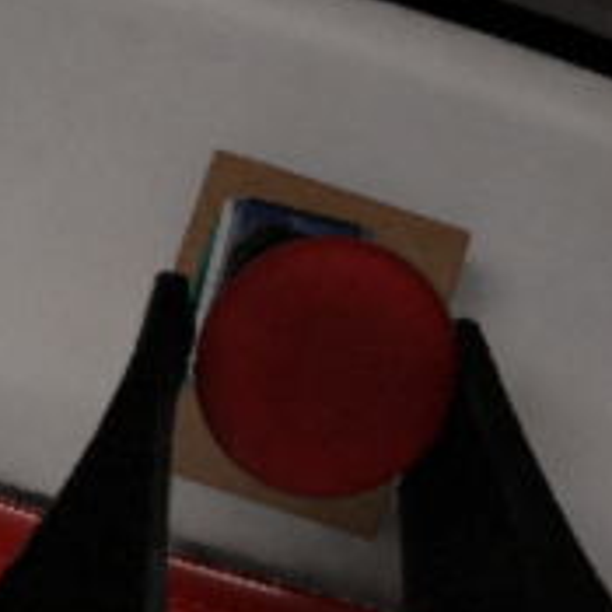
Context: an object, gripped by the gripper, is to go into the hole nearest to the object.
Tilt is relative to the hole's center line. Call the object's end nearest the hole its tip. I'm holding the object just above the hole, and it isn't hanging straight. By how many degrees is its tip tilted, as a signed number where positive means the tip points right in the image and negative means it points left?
-7°

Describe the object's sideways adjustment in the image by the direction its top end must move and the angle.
Left, 7°

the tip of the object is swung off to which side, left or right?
left

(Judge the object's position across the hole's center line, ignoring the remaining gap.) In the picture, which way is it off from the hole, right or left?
right

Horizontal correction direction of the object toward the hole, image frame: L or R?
L

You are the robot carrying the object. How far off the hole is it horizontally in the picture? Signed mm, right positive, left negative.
+3.6 mm

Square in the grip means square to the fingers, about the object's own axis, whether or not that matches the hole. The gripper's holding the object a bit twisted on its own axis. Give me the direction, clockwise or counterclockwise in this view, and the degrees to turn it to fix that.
Counterclockwise, 3°

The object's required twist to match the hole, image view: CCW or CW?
CW

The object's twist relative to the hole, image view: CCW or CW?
CCW

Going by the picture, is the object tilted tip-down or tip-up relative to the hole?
tip-up

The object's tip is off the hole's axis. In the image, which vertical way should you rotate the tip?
Down
